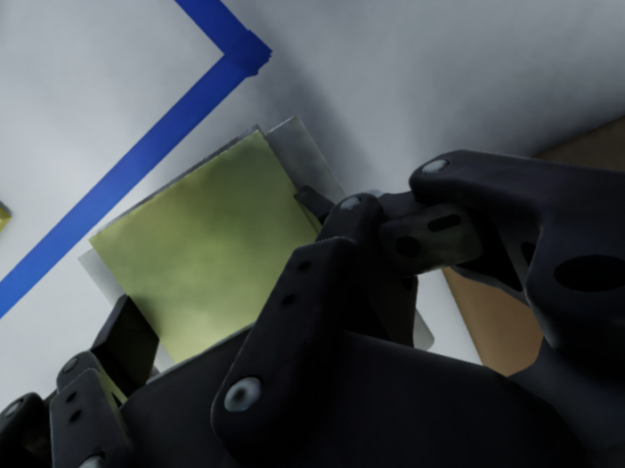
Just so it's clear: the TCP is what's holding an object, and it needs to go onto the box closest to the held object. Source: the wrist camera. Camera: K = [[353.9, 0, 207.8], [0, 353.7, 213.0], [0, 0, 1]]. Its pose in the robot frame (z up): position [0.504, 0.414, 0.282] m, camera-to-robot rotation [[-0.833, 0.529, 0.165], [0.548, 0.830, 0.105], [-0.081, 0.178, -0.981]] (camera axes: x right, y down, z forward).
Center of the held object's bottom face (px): (226, 262)
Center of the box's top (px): (247, 299)
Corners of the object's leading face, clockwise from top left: (97, 232), (260, 128), (359, 293), (197, 378)
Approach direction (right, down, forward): [0.08, -0.18, 0.98]
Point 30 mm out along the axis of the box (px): (250, 336)
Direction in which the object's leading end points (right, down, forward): [0.09, -0.19, 0.98]
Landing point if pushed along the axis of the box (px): (226, 259)

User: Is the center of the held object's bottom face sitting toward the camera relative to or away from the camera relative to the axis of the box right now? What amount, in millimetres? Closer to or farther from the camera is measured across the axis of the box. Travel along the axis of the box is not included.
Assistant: Toward, 17.8 mm

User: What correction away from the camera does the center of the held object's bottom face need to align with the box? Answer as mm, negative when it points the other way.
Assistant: 17.8

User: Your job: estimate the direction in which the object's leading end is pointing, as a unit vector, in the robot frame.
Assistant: [-0.01, 0.00, -1.00]

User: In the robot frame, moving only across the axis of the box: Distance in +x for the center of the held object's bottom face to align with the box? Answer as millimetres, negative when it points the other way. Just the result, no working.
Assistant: 2.2

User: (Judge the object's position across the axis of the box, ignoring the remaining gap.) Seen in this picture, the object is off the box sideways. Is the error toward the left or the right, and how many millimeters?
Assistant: Toward the left, 8.9 mm

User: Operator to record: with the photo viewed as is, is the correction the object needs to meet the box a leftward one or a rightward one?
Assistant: Rightward

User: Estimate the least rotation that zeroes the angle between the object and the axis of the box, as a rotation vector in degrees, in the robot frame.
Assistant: [0, -1, 0]

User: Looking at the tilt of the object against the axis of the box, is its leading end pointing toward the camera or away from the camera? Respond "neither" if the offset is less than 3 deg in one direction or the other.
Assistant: neither
